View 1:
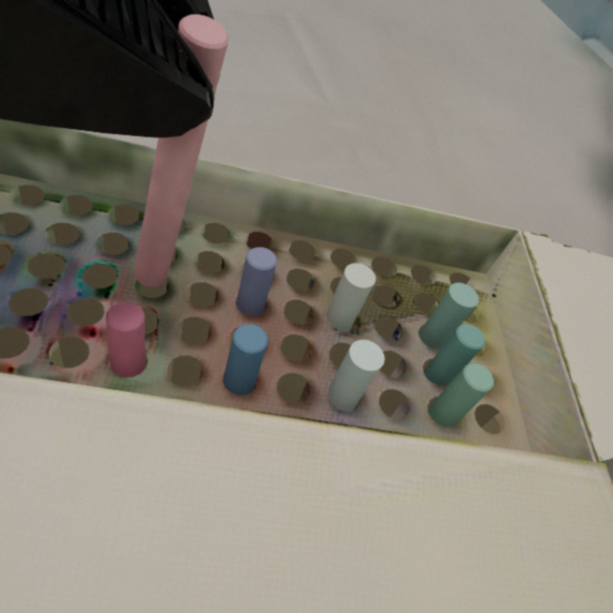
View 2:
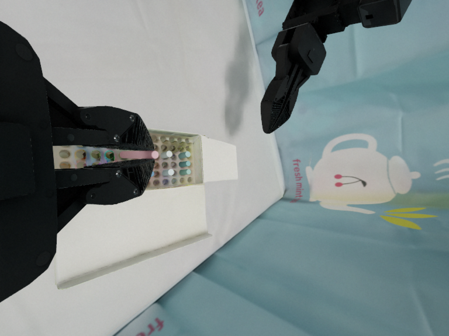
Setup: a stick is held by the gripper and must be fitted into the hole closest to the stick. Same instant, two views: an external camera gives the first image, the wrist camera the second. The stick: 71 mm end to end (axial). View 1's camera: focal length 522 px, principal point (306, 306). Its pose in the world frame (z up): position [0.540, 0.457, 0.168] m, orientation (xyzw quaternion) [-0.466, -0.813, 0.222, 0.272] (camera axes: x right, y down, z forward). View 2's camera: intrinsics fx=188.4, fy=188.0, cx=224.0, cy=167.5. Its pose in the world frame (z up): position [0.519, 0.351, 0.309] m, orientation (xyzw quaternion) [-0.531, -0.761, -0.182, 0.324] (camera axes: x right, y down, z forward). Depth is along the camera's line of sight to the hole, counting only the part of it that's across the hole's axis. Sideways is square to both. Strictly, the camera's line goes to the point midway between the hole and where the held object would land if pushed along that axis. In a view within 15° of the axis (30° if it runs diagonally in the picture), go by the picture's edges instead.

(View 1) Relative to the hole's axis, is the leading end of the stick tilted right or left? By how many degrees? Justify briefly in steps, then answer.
Leading end at (150, 273)
50 mm back along its center line: (182, 129)
If it were straight, that would be at (153, 101)
The difference has a component of 29.2 px right
At about 5.47 px/mm, that's 29.2 / 5.47 = 5.3 mm
Its tail end leans asin(5.3 / 50) = 6° that way, so its leading end points left
Answer: left, 6°
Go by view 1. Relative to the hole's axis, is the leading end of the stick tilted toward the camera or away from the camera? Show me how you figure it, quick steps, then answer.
Leading end at (150, 273)
50 mm back along its center line: (182, 129)
If it were straight, that would be at (153, 101)
The difference has a component of 21.0 px toward the camera
At about 3.01 px/mm, that's 21.0 / 3.01 = 7.0 mm
Its tail end leans asin(7.0 / 50) = 8° that way, so its leading end points away from the camera
Answer: away
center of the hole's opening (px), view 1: (152, 285)
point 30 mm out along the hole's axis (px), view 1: (153, 200)
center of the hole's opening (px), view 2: (122, 155)
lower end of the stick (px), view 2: (123, 154)
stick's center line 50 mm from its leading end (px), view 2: (144, 154)
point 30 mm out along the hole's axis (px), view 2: (130, 152)
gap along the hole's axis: 4.8 mm
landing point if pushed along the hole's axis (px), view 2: (122, 155)
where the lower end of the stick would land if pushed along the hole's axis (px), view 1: (150, 284)
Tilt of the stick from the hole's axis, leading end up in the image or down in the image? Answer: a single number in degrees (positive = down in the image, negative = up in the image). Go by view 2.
-9
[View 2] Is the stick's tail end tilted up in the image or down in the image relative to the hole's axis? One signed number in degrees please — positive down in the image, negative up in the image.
9
